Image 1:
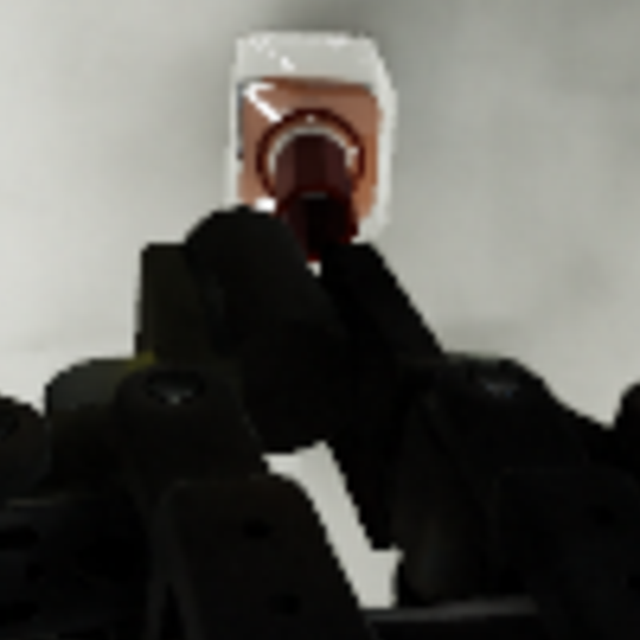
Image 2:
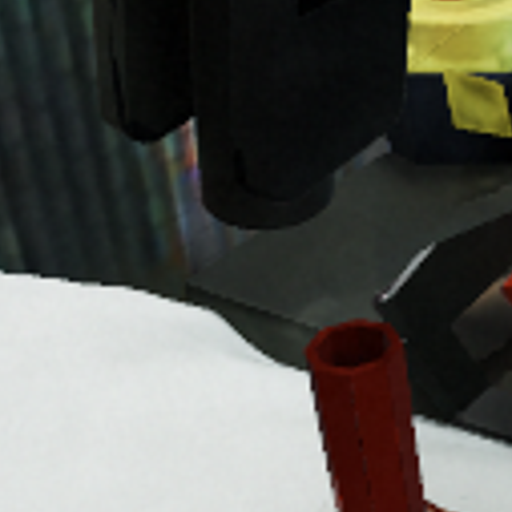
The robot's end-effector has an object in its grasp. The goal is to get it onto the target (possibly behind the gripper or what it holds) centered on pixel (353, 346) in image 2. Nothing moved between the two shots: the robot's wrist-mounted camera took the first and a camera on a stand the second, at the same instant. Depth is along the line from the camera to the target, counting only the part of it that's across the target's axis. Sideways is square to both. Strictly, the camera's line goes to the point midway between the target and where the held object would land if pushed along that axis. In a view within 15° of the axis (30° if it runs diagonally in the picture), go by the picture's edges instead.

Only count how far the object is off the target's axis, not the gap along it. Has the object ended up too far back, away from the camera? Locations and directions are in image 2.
Yes

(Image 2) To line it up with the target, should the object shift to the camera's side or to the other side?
the camera's side

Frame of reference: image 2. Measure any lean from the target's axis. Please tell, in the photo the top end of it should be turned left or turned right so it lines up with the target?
left

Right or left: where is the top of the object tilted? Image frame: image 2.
right

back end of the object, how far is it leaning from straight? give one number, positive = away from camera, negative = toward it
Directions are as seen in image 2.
-10.2°

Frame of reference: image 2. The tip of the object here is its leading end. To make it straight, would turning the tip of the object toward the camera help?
Yes

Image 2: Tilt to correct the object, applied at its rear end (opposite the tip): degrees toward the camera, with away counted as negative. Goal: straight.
-10.2°

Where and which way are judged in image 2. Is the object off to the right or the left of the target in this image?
The left

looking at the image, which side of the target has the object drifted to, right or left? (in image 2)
left
